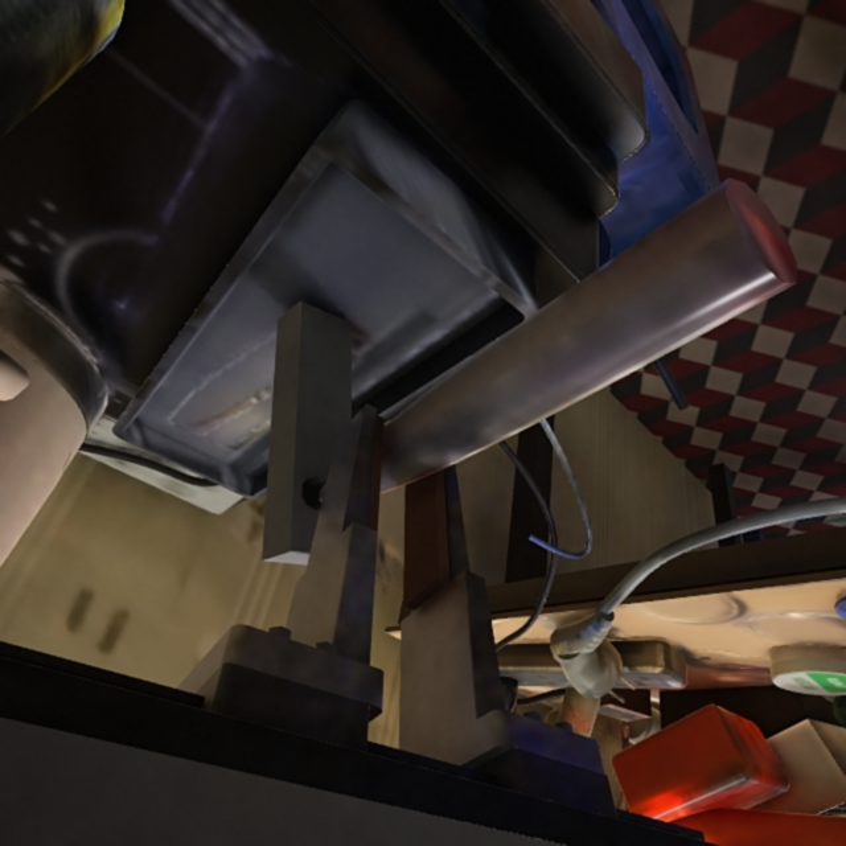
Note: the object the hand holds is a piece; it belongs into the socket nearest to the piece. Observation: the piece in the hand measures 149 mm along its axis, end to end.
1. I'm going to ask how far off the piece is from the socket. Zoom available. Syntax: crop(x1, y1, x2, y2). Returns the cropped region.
crop(270, 430, 410, 570)
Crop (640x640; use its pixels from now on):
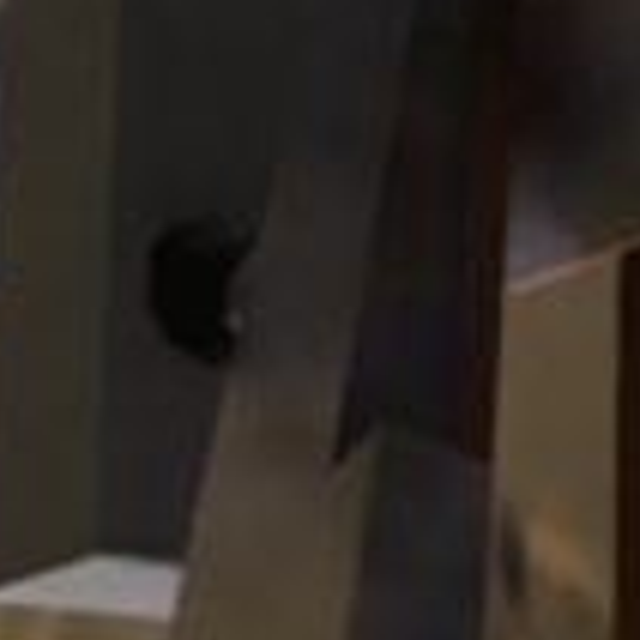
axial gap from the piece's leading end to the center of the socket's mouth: 6.9 mm
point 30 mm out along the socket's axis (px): (460, 184)
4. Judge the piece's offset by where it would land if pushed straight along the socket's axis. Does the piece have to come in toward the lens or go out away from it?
out
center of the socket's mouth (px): (213, 287)
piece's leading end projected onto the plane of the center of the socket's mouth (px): (220, 328)
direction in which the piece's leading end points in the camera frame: [-0.55, 0.36, 0.75]
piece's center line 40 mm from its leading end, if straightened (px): (632, 164)
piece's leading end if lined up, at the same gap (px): (266, 265)
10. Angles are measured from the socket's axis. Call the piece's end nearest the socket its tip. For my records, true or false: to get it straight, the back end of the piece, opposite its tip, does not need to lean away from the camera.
False
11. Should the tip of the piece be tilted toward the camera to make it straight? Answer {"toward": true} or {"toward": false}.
{"toward": true}
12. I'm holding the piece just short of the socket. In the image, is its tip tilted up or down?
Down
